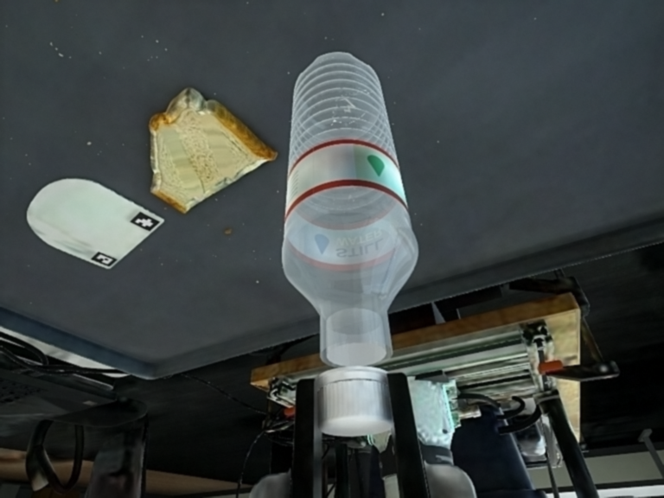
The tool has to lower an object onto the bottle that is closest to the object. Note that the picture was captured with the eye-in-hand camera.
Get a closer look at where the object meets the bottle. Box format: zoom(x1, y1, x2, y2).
zoom(280, 310, 420, 450)
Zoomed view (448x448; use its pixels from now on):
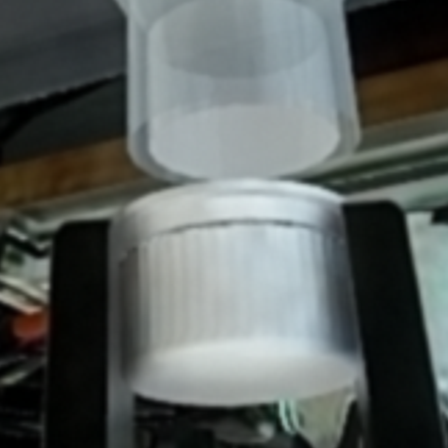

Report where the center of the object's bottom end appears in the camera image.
(232, 219)

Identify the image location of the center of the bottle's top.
(243, 145)

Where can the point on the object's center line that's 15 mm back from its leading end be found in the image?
(242, 366)

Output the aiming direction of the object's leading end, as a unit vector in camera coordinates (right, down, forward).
[-0.03, -0.79, 0.61]

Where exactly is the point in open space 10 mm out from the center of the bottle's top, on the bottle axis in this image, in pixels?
(250, 232)

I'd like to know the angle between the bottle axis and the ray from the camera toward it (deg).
67°

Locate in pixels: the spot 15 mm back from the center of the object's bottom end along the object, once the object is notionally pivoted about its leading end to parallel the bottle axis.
(242, 365)

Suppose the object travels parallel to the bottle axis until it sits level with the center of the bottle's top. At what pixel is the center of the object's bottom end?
(228, 146)

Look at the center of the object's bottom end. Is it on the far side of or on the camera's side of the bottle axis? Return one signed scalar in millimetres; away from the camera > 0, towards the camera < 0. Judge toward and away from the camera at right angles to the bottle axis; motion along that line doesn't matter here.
0.1

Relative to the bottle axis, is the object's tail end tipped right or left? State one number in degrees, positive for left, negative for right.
0
